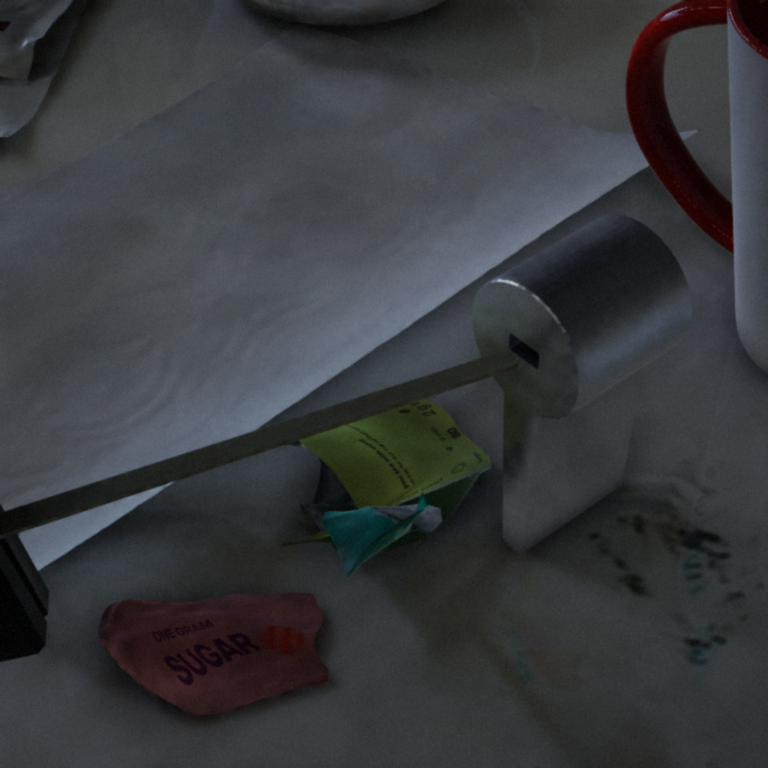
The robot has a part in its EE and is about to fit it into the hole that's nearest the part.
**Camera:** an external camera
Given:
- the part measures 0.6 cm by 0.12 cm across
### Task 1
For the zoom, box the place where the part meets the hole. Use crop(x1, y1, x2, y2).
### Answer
crop(400, 300, 550, 450)
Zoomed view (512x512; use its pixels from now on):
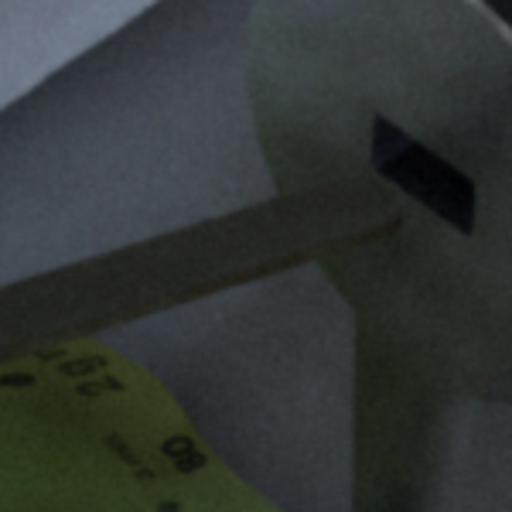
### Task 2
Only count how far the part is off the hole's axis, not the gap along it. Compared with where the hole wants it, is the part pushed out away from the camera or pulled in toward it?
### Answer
Pushed out
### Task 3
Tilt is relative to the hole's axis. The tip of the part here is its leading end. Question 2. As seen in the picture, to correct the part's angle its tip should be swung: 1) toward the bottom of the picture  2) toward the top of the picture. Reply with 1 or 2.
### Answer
2
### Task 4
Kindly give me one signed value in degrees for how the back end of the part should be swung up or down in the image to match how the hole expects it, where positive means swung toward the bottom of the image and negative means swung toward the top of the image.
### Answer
+11°
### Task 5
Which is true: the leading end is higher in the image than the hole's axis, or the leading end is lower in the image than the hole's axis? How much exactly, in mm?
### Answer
0.1 mm lower
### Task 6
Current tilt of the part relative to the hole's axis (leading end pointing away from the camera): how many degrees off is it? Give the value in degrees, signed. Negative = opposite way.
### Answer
5
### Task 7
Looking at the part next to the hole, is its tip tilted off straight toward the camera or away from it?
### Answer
Its tip is tilted off away from the camera.
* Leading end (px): (387, 198)
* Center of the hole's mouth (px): (422, 174)
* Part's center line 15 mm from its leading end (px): (219, 253)
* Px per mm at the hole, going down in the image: 14.5
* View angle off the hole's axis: 57 degrees
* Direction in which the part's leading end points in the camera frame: [0.80, -0.26, 0.54]
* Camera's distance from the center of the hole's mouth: 43.0 cm
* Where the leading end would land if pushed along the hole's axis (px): (403, 188)
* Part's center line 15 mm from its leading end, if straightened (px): (228, 296)
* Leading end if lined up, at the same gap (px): (406, 184)
